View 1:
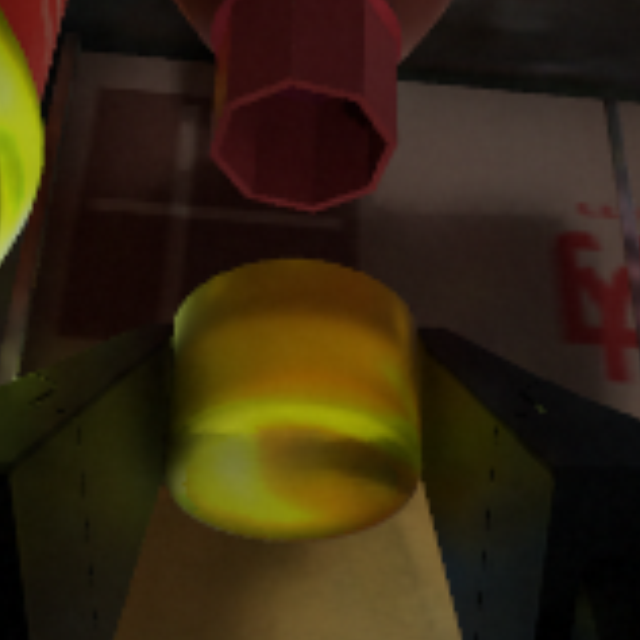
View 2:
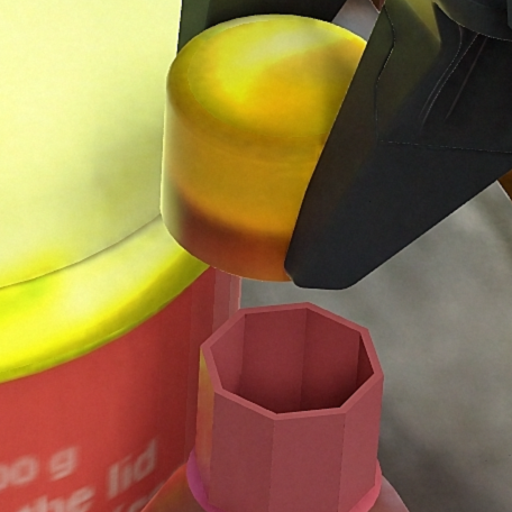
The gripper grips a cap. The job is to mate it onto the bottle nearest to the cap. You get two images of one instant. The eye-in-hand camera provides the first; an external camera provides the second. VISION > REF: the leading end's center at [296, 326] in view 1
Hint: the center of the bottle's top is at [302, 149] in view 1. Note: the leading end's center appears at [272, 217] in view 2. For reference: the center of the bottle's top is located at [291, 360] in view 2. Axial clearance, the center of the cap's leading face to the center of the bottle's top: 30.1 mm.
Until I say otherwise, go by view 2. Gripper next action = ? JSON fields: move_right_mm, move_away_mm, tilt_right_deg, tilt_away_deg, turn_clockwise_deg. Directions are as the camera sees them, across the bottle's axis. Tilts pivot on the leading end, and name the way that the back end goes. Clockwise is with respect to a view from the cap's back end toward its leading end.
{"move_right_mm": 4.3, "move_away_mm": 2.5, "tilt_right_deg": 0, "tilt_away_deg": 0, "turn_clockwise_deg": 0}
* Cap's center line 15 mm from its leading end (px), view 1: [294, 414]
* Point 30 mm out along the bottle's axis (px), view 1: [296, 304]
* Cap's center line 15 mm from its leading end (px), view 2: [278, 139]
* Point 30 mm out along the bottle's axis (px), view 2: [302, 209]
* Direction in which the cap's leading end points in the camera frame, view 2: [-0.04, 0.75, 0.67]
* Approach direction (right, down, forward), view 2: [-0.04, 0.75, 0.66]
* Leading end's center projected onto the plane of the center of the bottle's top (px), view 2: [263, 368]
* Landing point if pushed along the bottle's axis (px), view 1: [302, 171]
